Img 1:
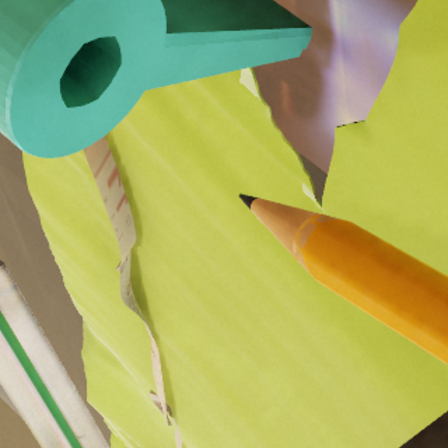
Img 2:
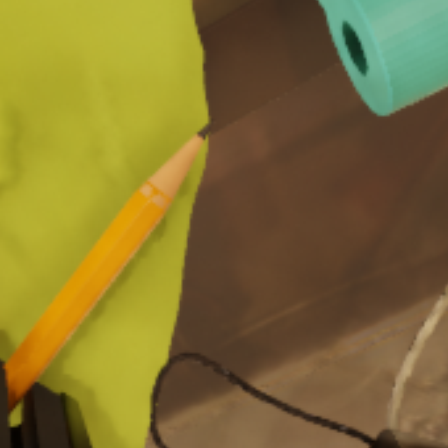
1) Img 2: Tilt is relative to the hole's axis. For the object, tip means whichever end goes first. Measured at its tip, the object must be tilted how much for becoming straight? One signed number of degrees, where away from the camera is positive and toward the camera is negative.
+2°
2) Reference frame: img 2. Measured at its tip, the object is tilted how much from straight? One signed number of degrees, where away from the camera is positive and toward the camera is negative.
-2°
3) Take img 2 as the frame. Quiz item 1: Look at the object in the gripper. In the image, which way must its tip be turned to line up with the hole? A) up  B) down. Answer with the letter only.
B
